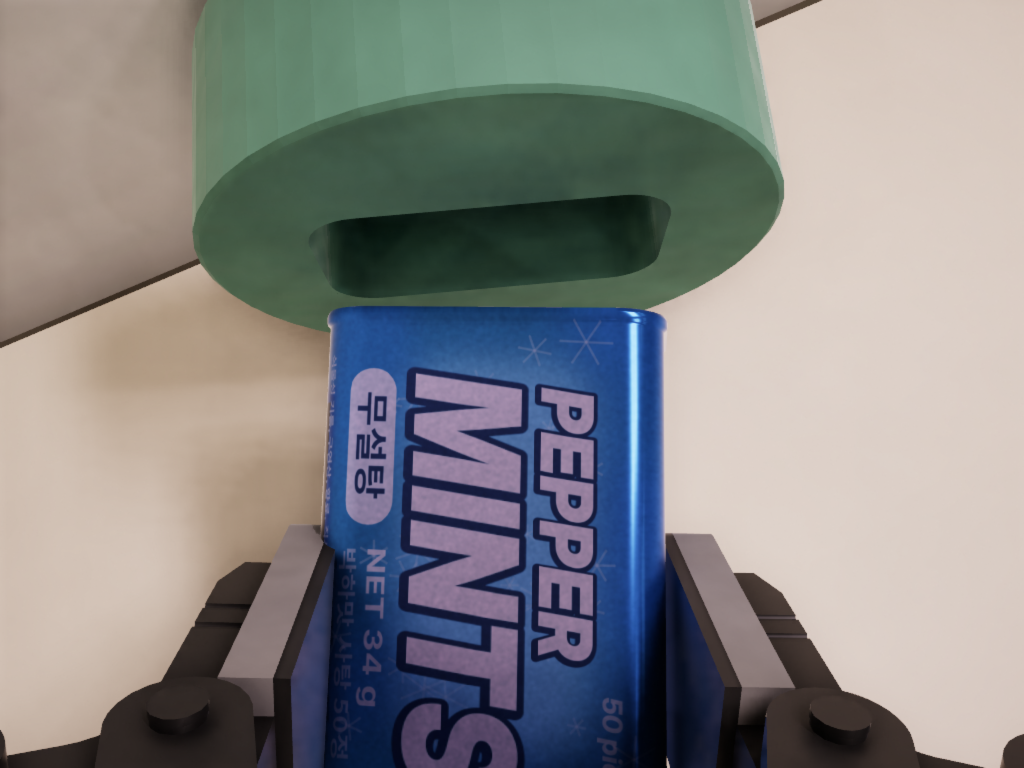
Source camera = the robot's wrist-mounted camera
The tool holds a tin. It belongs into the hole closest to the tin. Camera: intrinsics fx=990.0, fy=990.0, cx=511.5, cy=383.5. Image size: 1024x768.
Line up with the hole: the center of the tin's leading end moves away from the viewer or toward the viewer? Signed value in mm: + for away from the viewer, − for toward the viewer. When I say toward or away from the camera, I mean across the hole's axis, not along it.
0.5

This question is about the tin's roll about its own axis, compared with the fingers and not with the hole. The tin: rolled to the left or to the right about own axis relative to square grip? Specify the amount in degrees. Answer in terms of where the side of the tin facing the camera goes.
Left, 9°

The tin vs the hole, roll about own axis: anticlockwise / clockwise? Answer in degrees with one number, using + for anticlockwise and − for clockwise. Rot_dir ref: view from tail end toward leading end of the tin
7

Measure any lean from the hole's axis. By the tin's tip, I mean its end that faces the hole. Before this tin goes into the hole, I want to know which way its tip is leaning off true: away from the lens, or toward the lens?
Toward the lens

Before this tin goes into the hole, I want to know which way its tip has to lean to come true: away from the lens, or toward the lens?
Away from the lens

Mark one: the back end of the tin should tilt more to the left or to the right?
right

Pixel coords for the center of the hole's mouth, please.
(492, 251)

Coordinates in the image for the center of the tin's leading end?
(501, 326)

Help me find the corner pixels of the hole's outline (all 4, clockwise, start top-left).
(298, 223), (680, 190), (651, 273), (337, 301)

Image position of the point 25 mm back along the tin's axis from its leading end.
(494, 520)

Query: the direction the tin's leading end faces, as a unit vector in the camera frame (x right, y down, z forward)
[0.04, -0.99, 0.17]

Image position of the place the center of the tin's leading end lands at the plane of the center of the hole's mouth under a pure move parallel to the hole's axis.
(494, 249)
